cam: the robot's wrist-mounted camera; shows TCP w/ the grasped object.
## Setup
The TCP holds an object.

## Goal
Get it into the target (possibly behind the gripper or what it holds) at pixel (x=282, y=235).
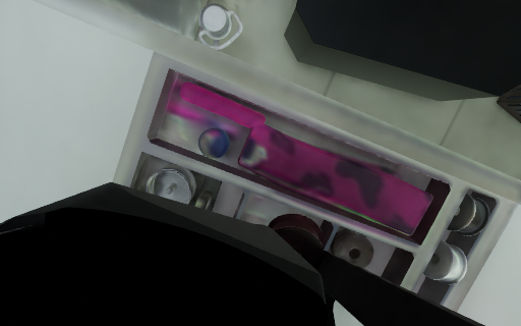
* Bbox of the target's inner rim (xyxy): [228, 191, 336, 275]
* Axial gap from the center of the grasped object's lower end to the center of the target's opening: 30.7 mm
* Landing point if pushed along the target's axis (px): (282, 208)
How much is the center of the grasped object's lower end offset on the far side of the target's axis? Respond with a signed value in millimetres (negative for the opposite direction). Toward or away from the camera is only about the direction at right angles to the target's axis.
-12.9
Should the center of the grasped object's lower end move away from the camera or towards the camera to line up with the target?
Away
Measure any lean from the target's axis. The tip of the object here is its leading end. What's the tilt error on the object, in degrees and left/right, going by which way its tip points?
15° right
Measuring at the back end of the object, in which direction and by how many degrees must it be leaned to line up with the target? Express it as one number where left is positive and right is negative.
-15°
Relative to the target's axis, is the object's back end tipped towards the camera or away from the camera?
Away
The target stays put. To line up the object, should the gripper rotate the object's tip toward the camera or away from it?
Rotate the tip 7° away from the camera.
